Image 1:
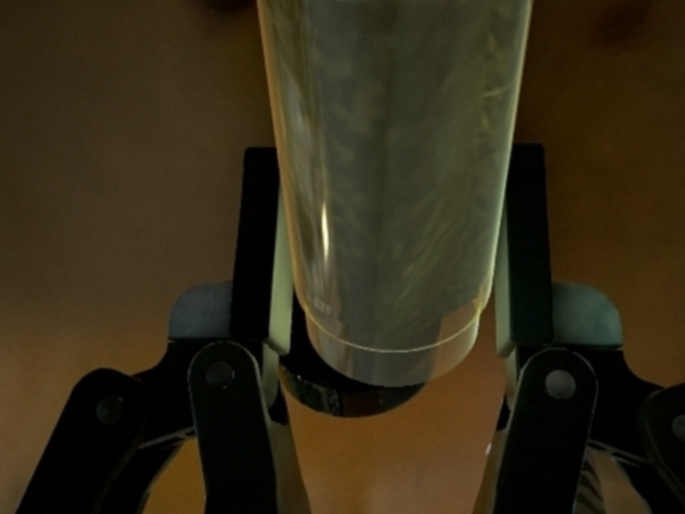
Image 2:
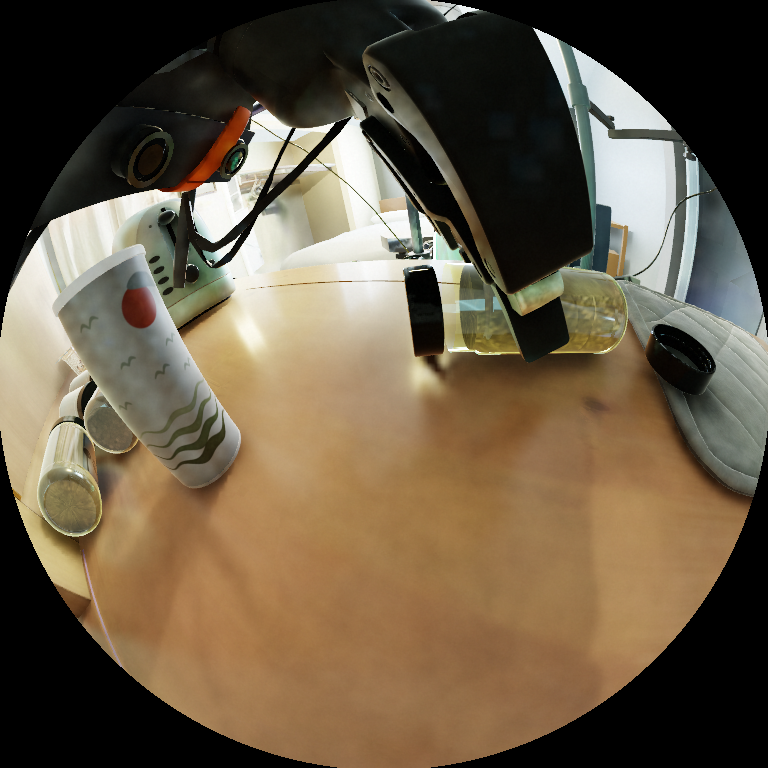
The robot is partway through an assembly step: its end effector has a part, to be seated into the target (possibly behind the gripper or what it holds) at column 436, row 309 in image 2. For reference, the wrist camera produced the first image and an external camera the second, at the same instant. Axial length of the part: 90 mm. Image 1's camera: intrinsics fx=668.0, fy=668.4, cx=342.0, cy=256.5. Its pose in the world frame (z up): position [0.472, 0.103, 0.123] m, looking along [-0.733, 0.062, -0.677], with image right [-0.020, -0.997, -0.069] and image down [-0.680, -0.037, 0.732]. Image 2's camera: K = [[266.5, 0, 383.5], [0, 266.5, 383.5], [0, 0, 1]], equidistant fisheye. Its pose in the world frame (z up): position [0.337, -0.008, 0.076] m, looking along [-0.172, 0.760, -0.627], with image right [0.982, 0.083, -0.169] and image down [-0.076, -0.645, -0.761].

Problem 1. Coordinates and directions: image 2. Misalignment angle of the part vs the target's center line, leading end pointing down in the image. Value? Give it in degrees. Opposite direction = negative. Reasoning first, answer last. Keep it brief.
Leading end at (447, 307)
50 mm back along its center line: (547, 308)
If it were straight, that would be at (546, 301)
The difference has a component of 7.9 px down in the image
At about 2.08 px/mm, that's 7.9 / 2.08 = 3.8 mm
Its tail end leans asin(3.8 / 50) = 4° that way, so its leading end points up in the image
Final answer: -4

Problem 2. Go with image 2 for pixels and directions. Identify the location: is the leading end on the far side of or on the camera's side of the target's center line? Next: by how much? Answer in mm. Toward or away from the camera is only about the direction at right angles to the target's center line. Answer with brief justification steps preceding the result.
Image 2: leading end at (447, 307), target at (436, 309)
Image 1: leading end at (391, 316), target at (351, 310)
Let g be the gap along the axis, d the offset away from image 2's camera, and s the offset downward in image 2
s ≈ -0.2 mm
In image 2 it looks 5.0 mm out along the axis: 0.99 g - 0.11 d = 5.0
In image 1 it looks 9.1 mm across the axis (right is positive): -0.84 d + 0.55 s = 9.1
Solving: g = 3.8 mm, d = -11.0 mm
Final answer: camera's side, 11.0 mm
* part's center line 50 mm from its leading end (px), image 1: (392, 132)
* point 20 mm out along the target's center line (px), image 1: (344, 254)
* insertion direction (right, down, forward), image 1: [0.08, 0.68, 0.72]
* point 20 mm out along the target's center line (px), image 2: (476, 305)
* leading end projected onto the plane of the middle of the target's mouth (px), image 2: (439, 308)
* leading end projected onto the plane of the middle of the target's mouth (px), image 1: (392, 326)
